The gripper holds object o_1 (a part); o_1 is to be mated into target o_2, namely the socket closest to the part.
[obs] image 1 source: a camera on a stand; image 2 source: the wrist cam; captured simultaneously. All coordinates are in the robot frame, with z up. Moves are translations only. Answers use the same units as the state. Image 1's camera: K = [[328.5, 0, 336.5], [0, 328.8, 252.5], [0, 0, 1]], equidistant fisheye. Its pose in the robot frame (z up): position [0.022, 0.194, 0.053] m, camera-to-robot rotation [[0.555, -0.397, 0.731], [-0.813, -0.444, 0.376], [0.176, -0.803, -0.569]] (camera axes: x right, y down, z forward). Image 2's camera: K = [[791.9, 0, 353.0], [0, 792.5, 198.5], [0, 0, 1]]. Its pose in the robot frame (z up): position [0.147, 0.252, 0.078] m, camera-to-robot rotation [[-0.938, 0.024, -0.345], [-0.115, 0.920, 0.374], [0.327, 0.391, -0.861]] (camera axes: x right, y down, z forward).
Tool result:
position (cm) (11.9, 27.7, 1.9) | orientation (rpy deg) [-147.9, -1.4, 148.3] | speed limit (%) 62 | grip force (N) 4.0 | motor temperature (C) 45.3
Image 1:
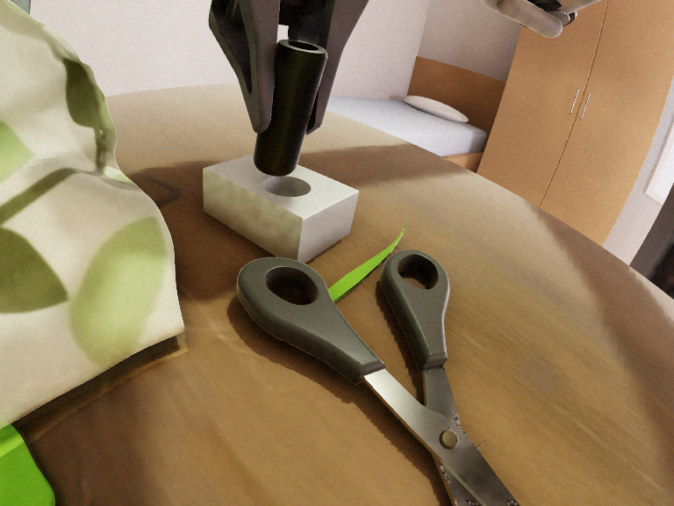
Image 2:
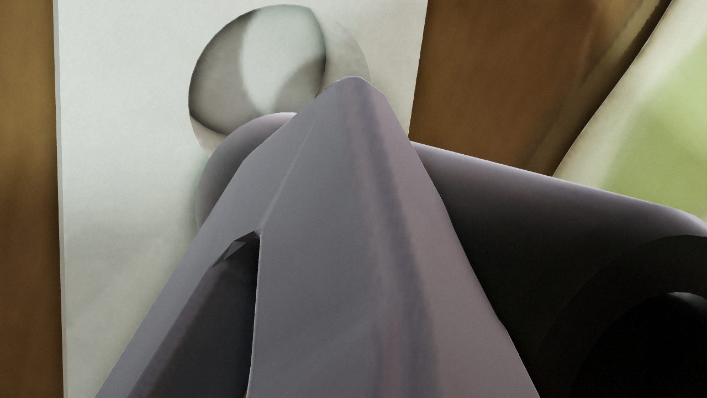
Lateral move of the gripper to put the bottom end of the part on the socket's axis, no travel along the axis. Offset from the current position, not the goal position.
(-0.1, -1.0, 0.0)
